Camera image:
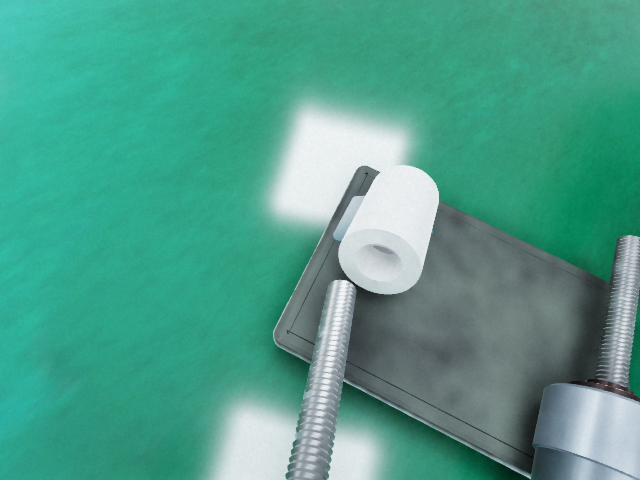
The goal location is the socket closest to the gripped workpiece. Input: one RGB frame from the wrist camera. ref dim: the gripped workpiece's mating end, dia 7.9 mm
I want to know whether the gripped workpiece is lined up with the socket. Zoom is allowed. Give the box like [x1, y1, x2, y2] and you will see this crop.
[270, 170, 490, 390]
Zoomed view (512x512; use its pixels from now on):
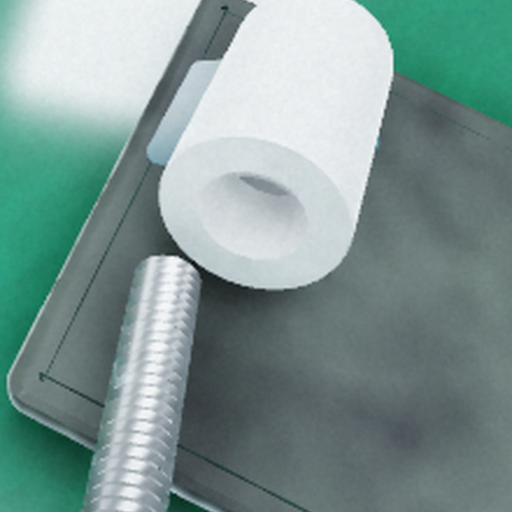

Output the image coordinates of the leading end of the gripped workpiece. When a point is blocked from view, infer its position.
(167, 279)

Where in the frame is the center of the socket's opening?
(251, 217)

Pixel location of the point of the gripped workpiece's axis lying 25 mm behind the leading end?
(132, 467)

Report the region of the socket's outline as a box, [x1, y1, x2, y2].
[197, 171, 308, 259]

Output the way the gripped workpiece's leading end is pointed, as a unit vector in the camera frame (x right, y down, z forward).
[0.18, -0.63, 0.75]

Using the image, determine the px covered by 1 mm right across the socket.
8.5

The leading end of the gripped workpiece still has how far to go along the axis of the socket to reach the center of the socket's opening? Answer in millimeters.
8.7 mm

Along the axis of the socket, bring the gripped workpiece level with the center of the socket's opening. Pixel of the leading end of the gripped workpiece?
(188, 233)

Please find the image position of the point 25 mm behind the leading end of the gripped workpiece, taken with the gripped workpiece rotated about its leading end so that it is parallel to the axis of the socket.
(88, 452)

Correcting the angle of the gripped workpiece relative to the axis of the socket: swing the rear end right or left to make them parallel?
left

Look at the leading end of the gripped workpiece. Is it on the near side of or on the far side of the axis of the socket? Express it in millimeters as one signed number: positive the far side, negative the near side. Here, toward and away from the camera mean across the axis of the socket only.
+6.6

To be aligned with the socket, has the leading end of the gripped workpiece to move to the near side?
yes

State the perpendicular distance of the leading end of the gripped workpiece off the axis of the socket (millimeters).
9.1 mm

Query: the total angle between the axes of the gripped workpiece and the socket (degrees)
10 degrees
